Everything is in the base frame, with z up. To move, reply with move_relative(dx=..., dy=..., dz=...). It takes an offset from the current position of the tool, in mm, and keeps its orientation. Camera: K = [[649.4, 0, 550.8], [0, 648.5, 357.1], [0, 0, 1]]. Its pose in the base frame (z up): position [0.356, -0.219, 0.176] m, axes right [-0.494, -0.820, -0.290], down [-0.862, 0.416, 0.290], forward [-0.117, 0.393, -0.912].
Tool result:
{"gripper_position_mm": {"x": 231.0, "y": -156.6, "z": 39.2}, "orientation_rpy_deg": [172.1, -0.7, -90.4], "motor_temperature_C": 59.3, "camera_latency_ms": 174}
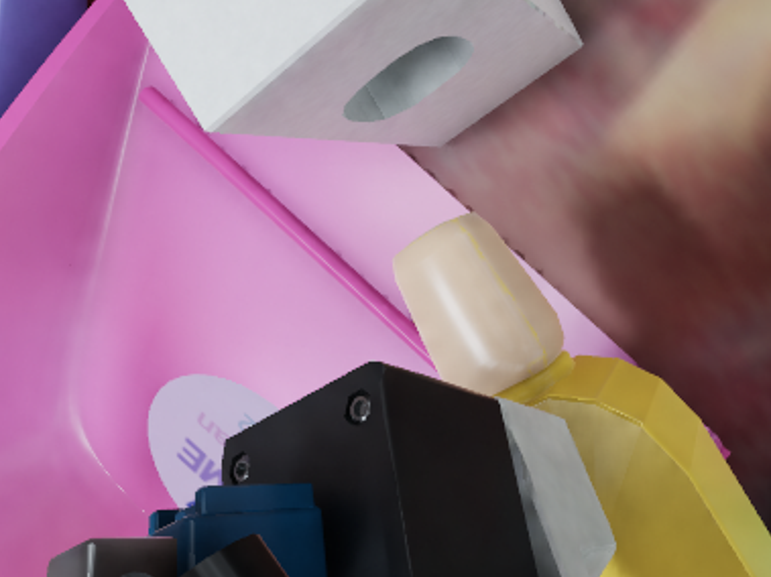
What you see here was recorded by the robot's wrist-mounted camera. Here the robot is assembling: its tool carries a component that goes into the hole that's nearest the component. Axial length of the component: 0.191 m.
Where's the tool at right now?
{"x": 231.0, "y": -156.6, "z": 39.2}

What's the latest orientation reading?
[172.1, -0.7, -90.4]
